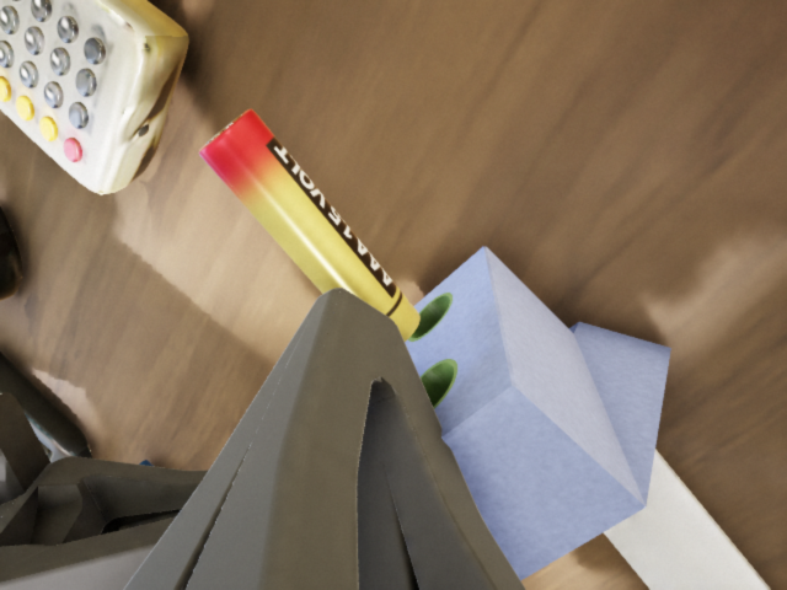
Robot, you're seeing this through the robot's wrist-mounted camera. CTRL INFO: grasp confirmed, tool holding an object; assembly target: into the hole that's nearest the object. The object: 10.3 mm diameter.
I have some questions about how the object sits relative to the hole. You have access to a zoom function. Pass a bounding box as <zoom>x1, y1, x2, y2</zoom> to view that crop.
<zoom>200, 190, 510, 500</zoom>
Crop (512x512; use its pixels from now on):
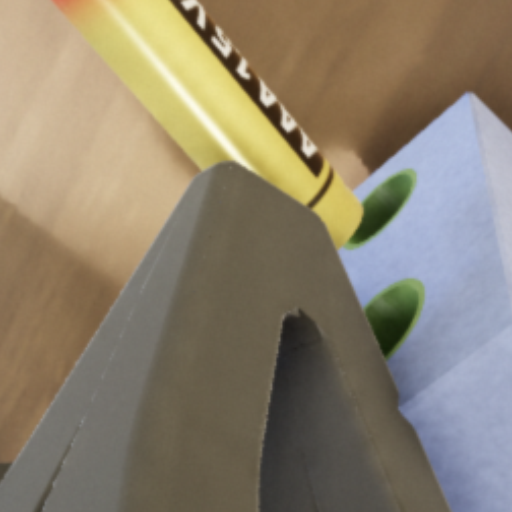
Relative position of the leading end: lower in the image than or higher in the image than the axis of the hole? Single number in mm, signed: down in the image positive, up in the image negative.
-3.6
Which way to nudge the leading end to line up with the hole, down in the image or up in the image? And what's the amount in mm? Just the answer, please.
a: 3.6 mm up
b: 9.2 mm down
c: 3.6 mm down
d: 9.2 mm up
c
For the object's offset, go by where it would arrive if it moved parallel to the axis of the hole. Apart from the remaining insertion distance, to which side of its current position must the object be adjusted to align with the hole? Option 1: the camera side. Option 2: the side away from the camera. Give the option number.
1
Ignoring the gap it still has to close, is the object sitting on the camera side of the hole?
No
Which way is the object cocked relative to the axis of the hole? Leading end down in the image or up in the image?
down
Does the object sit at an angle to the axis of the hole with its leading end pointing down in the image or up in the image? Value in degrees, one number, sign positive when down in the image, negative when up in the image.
7
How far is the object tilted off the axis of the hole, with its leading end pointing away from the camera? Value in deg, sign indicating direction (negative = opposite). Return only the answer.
8
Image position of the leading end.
(329, 241)
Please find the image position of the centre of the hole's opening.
(377, 329)
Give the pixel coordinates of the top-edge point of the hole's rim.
(414, 286)
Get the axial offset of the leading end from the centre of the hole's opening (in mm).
8.3
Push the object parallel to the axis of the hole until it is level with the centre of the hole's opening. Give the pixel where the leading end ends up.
(384, 289)
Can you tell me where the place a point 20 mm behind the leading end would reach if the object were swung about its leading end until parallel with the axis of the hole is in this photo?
(188, 115)
